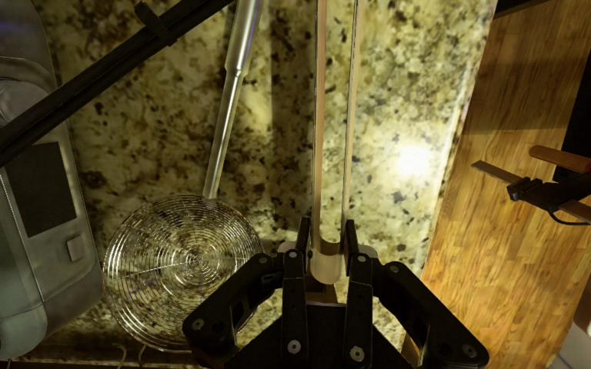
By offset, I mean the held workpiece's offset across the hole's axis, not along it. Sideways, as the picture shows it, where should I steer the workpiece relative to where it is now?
Further left

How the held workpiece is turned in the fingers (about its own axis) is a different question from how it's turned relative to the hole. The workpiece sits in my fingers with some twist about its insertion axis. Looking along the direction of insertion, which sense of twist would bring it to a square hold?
Counterclockwise

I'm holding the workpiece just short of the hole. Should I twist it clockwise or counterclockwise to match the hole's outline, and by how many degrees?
Counterclockwise, 20 degrees.

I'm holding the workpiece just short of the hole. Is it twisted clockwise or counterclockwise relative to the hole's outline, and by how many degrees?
Clockwise, 20 degrees.

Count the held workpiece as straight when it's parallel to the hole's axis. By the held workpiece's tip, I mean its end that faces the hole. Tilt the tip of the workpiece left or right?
Left

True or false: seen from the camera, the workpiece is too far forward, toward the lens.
True
